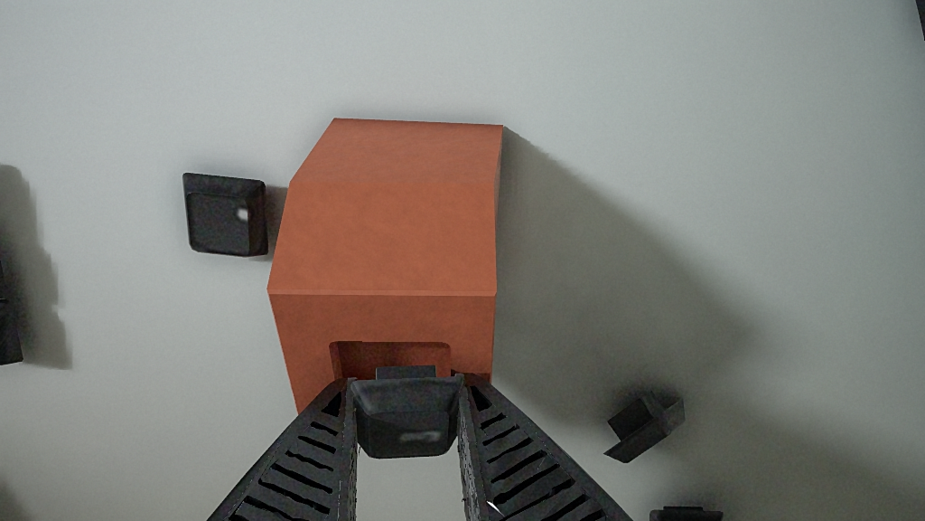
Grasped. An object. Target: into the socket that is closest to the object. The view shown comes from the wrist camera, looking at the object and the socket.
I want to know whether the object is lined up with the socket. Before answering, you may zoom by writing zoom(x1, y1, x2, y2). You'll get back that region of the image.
zoom(310, 250, 560, 500)
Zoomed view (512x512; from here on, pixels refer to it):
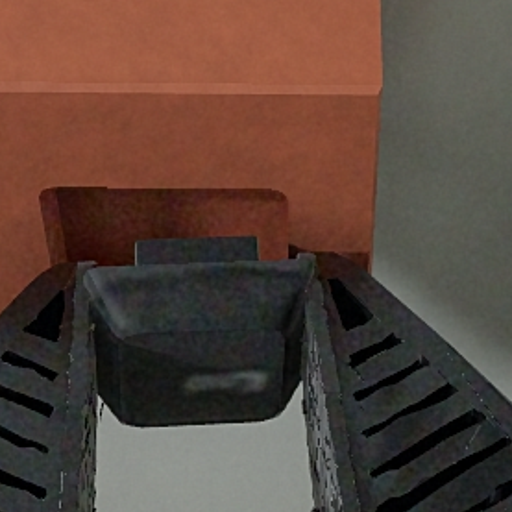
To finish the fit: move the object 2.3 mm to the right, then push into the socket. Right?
No. That move goes the wrong way. Tilt the object's back end 5° to the left, pivoting on its leading end. Twist it 3° anticlockwise, as seen from its back end. Move the object 2.3 mm to the left. Then push it straight in.
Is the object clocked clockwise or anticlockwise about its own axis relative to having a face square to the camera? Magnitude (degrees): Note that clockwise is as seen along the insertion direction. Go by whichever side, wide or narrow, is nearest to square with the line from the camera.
2° clockwise
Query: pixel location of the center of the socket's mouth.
[168, 260]
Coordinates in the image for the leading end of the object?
[196, 273]
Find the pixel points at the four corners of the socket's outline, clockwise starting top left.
[36, 186], [287, 189], [288, 327], [61, 325]
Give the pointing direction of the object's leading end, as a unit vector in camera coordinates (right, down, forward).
[-0.09, -0.72, 0.68]
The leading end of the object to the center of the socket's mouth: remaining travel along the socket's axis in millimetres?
1.4 mm
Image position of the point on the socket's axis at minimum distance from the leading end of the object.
[167, 274]
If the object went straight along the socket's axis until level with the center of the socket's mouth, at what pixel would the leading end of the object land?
[196, 259]
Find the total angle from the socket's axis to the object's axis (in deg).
5
